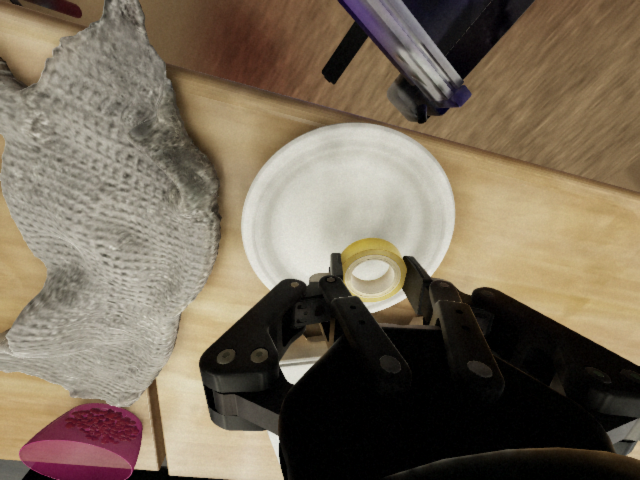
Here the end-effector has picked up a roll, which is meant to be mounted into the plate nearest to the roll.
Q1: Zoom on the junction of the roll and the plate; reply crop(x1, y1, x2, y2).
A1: crop(150, 50, 530, 430)
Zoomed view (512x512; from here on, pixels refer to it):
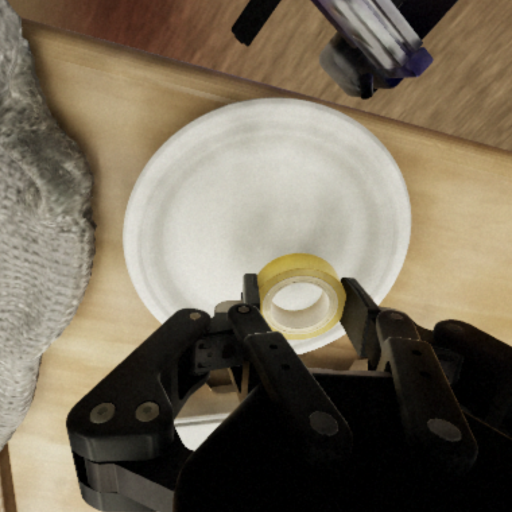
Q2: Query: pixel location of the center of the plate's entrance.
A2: [267, 258]
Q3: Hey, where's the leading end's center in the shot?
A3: [295, 289]
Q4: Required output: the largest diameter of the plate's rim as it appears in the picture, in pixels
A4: 263 px
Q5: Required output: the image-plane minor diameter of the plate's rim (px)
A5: 231 px
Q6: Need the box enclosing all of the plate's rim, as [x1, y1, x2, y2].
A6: [137, 119, 398, 353]
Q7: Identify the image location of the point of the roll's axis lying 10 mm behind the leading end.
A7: [298, 301]
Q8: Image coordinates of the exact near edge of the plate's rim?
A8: [223, 128]
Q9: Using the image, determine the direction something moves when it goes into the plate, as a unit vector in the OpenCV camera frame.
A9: [-0.02, -0.47, 0.88]
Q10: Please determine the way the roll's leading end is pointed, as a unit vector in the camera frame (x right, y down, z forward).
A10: [0.03, -0.50, 0.86]
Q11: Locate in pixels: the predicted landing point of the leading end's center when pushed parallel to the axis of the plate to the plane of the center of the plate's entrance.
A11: [291, 279]
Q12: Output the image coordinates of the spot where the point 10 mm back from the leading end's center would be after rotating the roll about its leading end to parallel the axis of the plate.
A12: [299, 300]
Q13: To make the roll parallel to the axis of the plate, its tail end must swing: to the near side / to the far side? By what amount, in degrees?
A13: near side, 1°
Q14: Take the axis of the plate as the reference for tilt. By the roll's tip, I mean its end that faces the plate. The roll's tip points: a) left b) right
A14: b
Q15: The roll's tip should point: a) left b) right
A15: a
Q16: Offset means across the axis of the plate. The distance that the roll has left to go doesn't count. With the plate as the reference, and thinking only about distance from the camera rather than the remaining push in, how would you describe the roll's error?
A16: Further from the camera than the target
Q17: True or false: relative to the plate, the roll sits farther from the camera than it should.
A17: True
